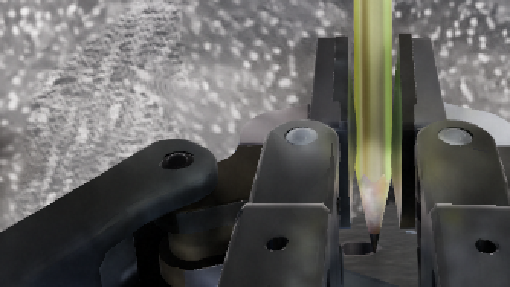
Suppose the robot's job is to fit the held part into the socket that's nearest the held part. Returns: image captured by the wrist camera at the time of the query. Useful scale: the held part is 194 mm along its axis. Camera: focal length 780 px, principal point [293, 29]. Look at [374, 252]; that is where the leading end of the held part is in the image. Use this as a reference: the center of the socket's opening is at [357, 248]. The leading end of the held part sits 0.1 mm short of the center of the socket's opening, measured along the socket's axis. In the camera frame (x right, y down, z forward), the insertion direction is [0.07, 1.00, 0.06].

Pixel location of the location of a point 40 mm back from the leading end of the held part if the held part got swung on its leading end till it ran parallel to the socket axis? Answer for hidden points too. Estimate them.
[361, 64]
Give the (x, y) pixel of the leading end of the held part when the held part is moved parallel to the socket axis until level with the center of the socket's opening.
[374, 253]
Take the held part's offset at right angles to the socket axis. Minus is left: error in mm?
4 mm
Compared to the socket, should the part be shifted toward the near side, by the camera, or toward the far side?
Toward the far side, 3 mm.
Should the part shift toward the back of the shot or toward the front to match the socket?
Toward the back
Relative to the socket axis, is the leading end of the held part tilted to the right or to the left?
Left
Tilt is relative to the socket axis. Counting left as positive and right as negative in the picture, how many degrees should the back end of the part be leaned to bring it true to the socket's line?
3°
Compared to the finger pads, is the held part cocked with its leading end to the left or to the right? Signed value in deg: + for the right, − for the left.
0
